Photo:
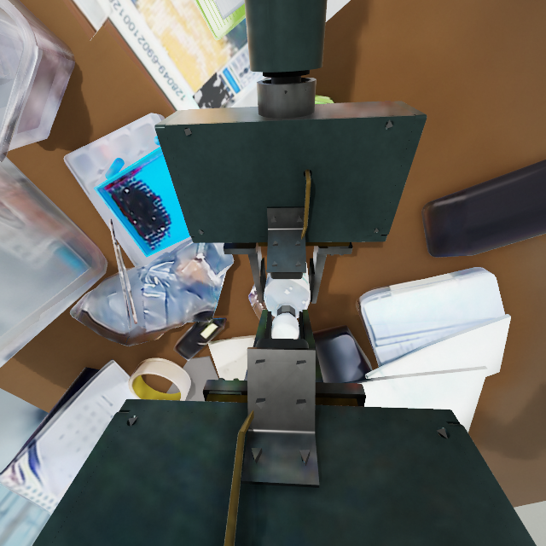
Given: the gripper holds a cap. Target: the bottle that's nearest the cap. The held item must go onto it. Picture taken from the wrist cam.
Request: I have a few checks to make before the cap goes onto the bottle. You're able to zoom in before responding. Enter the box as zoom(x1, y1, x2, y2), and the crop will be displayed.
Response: zoom(240, 280, 340, 380)
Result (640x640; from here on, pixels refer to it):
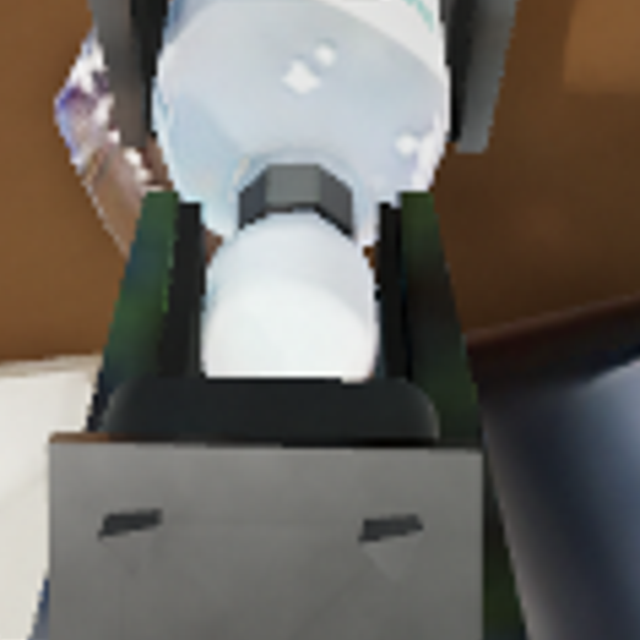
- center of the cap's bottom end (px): (289, 293)
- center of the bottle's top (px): (296, 253)
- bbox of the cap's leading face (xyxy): [205, 217, 375, 366]
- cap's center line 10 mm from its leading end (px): (288, 338)
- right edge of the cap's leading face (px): (376, 297)
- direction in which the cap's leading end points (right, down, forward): [0.07, -0.35, 0.94]
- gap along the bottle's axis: 12 mm
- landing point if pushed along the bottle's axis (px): (291, 235)
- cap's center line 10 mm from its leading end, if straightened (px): (288, 347)
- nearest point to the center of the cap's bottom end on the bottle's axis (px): (295, 312)

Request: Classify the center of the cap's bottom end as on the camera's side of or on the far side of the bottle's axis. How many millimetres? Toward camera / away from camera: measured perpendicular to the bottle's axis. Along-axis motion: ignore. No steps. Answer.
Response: 3 mm to the camera's side

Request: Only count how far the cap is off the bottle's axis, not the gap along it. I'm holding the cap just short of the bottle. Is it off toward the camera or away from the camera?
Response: It's off toward the camera.

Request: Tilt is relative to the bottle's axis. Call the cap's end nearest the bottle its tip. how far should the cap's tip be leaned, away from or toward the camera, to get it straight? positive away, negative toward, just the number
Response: -8°
